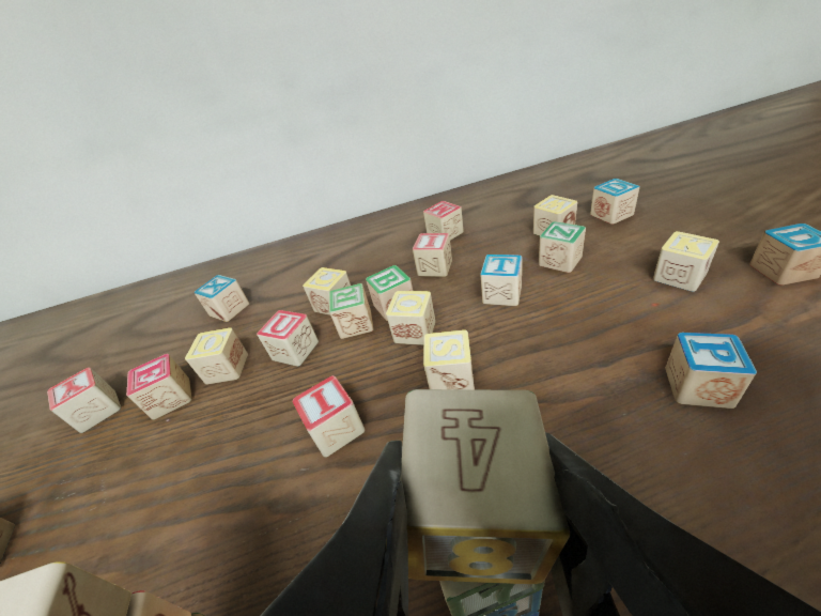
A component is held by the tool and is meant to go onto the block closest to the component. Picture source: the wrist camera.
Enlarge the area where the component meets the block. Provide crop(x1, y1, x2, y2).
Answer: crop(370, 356, 630, 616)
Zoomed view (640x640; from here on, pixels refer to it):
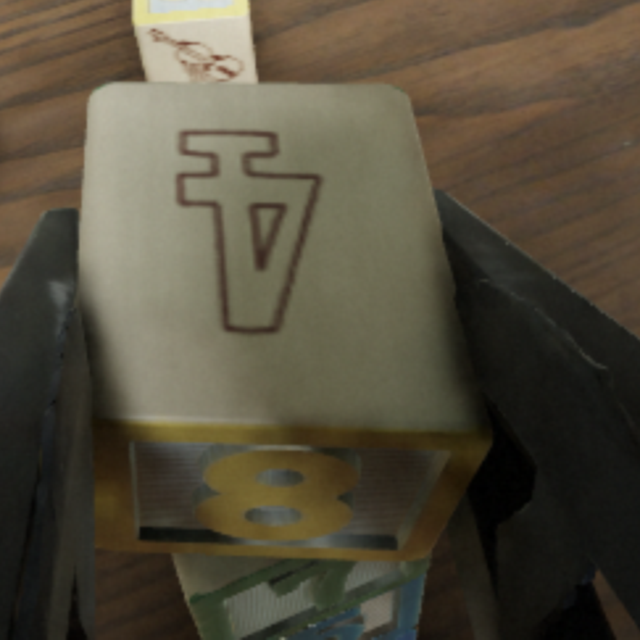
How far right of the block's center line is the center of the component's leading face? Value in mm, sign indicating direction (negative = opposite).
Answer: -1.2
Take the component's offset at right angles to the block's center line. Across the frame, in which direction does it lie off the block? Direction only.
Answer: left
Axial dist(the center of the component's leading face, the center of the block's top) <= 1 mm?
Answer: No
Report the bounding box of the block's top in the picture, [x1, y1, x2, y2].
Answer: [105, 249, 440, 602]
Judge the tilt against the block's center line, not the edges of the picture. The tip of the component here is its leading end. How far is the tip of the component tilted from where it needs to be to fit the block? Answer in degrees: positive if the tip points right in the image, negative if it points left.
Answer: -7°
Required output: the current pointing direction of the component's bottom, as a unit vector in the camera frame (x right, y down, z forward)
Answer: [0.05, 0.76, 0.64]
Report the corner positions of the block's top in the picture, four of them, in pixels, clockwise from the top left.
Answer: (105, 330), (311, 249), (440, 494), (191, 602)
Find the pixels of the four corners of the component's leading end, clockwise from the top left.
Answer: (105, 243), (366, 248), (423, 565), (91, 552)
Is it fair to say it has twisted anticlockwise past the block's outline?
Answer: No
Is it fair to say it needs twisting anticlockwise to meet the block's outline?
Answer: Yes
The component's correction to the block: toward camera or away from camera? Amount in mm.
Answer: Away from camera, 5.4 mm.
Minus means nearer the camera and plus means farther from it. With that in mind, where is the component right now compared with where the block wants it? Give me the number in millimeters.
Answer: -5.4 mm
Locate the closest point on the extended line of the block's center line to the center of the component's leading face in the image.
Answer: (245, 329)
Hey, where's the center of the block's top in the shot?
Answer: (258, 404)
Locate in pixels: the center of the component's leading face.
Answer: (243, 383)
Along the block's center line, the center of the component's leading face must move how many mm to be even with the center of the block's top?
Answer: 19.7 mm
